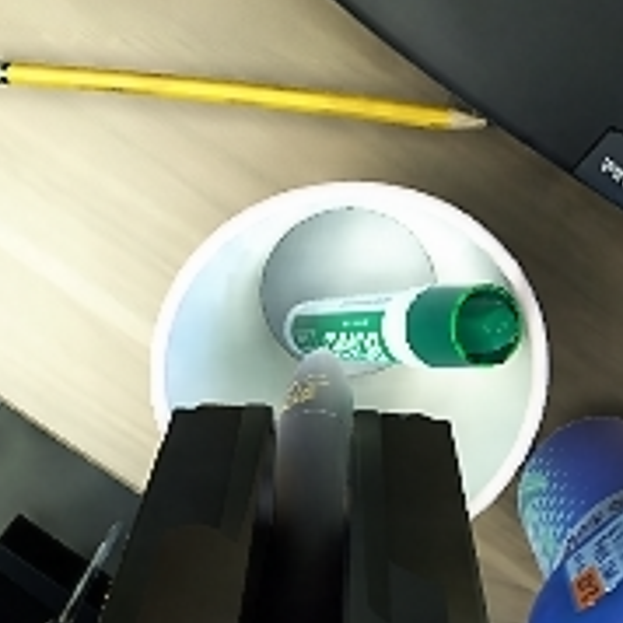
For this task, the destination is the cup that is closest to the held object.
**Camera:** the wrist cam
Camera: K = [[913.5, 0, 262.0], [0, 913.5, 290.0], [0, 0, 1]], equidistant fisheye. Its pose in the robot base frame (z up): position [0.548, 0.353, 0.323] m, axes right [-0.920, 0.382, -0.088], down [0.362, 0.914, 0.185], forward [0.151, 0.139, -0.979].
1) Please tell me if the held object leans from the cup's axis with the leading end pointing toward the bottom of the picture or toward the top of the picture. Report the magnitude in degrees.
6° down

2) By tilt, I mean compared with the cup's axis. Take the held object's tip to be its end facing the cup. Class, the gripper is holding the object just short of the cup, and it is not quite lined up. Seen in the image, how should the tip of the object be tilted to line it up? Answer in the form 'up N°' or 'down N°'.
up 6°

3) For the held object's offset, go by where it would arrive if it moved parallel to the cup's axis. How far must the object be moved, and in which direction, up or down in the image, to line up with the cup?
12.1 mm down

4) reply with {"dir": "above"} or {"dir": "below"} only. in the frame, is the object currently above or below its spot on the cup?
{"dir": "above"}

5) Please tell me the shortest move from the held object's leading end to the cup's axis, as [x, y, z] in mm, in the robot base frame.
[-0.5, 13.3, 0.0]

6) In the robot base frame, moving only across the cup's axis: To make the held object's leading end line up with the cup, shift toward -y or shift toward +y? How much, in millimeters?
13.3 mm +y

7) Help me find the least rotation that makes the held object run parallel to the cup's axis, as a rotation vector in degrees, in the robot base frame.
[-6, 3, 0]
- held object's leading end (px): (322, 361)
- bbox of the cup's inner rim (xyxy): [166, 199, 534, 549]
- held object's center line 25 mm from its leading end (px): (320, 384)
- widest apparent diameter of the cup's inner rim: 369 px
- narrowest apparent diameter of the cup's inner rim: 350 px
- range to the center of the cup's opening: 20.2 cm
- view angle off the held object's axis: 9°
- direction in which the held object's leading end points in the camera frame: [0.08, -0.08, 0.99]

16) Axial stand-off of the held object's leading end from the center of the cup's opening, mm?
Hard to tell from this far: about 18 to 39 mm. A closer look would settle it.
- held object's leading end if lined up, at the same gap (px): (350, 422)
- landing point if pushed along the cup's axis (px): (325, 329)
